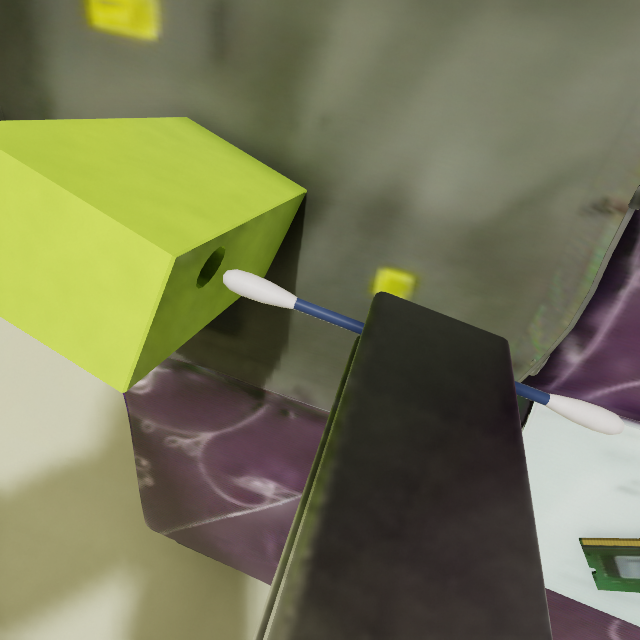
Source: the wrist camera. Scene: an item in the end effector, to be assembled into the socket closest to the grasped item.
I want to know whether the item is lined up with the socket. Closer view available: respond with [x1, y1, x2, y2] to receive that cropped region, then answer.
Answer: [130, 170, 370, 410]
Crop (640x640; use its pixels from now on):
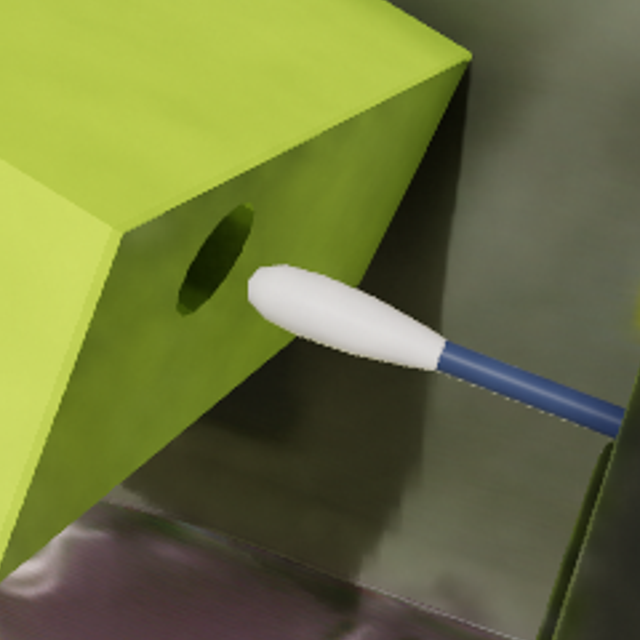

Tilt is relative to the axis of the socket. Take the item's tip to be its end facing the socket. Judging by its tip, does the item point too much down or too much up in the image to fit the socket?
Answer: down

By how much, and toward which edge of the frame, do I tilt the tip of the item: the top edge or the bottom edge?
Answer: 10.6° toward the top edge

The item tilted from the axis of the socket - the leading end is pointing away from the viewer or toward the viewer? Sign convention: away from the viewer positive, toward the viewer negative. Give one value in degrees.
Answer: +0.6

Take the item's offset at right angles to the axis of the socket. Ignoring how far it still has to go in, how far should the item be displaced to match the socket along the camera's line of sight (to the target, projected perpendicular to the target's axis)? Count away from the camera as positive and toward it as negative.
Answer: +5 mm
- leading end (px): [247, 281]
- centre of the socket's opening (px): [216, 259]
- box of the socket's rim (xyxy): [177, 203, 253, 315]
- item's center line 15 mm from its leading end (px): [441, 355]
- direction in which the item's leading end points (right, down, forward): [-0.93, -0.36, 0.03]
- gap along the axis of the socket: 4 mm
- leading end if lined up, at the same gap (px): [264, 289]
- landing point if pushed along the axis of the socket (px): [197, 250]
